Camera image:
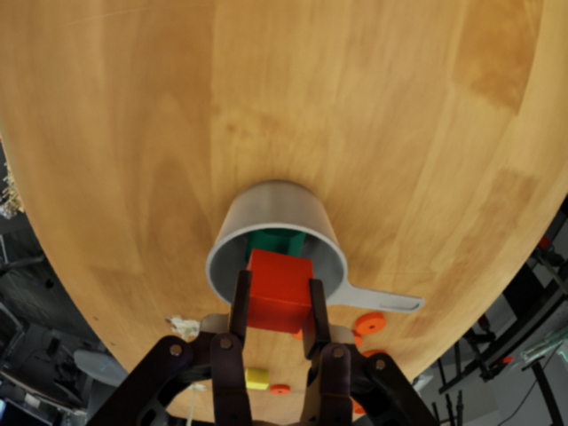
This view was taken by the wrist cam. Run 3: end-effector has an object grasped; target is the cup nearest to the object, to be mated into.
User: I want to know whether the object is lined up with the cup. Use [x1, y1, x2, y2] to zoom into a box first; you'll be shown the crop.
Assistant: [120, 130, 370, 380]
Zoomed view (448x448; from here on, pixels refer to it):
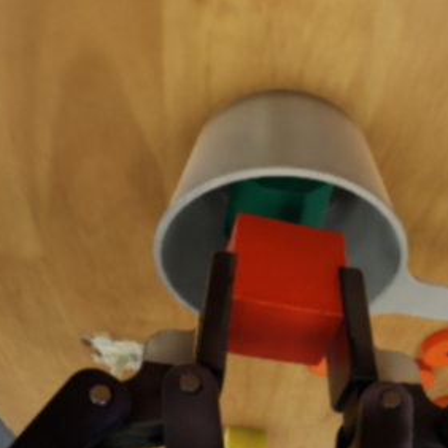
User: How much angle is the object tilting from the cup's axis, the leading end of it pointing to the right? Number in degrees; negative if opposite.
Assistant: 0
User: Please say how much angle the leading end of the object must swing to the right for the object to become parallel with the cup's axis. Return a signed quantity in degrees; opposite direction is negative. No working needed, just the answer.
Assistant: 0
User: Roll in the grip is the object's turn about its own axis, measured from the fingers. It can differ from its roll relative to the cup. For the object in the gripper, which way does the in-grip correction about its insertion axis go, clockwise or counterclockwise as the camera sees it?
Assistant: counterclockwise
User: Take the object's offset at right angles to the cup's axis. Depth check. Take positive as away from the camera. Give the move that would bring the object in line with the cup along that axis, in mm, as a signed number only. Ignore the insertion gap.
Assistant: +10
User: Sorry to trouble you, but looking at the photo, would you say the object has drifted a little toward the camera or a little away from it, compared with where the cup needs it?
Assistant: toward
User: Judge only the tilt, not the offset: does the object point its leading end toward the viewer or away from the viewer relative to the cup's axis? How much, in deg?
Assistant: away, 1 degree
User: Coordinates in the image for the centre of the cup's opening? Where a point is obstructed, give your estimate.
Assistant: (280, 269)
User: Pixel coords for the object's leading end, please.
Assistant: (280, 251)
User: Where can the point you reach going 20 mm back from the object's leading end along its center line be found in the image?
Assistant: (279, 300)
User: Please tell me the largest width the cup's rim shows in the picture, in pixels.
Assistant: 238 px
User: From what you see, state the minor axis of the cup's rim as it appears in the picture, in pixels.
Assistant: 157 px
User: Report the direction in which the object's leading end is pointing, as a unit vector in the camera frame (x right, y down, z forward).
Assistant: [-0.01, -0.57, 0.82]
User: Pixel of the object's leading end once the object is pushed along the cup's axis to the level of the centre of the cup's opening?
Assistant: (280, 249)
